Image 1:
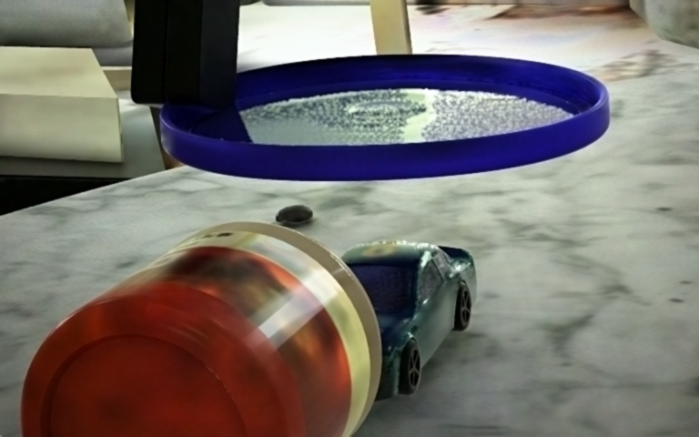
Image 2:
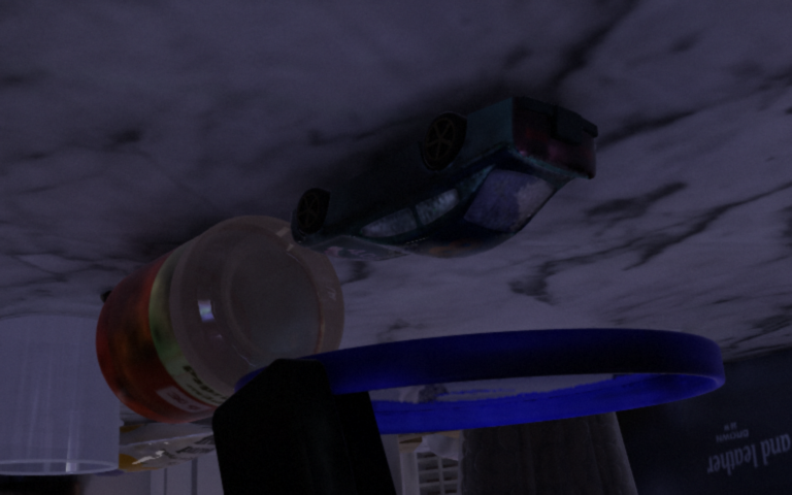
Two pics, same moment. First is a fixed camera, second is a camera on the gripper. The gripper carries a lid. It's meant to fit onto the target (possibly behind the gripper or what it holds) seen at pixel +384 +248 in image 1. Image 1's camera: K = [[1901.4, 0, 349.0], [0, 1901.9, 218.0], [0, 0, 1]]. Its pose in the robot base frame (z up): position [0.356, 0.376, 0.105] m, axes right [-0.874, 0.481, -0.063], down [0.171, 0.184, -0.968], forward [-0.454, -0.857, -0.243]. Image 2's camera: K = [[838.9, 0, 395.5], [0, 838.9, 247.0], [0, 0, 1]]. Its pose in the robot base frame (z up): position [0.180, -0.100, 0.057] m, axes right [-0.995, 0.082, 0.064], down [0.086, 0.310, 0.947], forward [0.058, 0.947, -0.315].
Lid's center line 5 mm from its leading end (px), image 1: (383, 106)
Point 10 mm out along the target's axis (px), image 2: (461, 297)
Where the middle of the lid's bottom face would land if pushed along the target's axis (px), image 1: (392, 249)
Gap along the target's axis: 24 mm

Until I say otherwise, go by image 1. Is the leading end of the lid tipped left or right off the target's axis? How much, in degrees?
Left, 1 deg
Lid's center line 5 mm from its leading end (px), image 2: (474, 398)
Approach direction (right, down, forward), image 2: [-0.06, -0.95, 0.32]
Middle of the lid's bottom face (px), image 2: (472, 371)

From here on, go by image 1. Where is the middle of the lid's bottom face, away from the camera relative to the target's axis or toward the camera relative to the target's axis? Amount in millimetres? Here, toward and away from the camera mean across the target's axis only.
Toward, 1 mm

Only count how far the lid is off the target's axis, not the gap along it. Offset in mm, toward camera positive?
1 mm
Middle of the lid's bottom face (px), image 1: (385, 131)
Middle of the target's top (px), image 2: (456, 248)
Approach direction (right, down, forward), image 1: [0.06, 0.97, 0.24]
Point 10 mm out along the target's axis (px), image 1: (381, 199)
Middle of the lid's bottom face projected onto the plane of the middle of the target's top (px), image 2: (460, 250)

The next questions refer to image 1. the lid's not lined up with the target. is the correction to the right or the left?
to the left
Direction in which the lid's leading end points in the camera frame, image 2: [-0.07, -0.96, 0.29]

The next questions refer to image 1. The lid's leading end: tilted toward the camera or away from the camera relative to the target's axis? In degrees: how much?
Away, 1 deg

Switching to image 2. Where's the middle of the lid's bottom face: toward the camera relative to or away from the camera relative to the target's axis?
Away

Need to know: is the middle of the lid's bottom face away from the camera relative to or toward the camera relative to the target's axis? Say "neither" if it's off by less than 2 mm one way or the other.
neither
